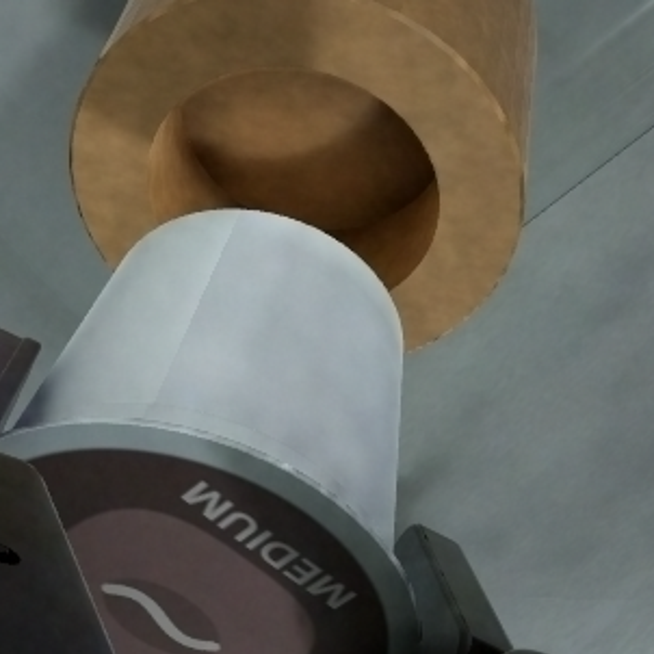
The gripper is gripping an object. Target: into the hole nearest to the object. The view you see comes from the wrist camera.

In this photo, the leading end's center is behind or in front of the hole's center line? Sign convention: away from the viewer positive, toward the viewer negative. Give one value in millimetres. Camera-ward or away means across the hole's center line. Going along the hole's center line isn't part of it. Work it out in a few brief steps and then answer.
Leading end at [255, 331], hole at [291, 198]
Gap along the axis ≈ 32.8 mm
Pushed straight in, it lands at [298, 178]
Its miss has a component of 21.0 px toward the viewer
Scale that way ≈ 5.92 px/mm
Offset = 21.0 / 5.92 = 3.5 mm
Final answer: -3.5
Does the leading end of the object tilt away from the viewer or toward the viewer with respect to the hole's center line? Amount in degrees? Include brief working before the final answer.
Leading end at [255, 331]
30 mm back along its center line: [196, 511]
If it were straight, that would be at [203, 514]
The difference has a component of 0.9 px toward the viewer
At about 6.2 px/mm, that's 0.9 / 6.2 = 0.1 mm
Its back end leans asin(0.1 / 30) = 0° that way
Final answer: 0°
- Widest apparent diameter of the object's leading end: 301 px
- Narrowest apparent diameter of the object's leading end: 225 px
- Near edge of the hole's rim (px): [327, 73]
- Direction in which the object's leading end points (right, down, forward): [0.19, -0.66, 0.72]
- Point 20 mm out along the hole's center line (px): [265, 287]
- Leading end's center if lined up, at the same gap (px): [247, 352]
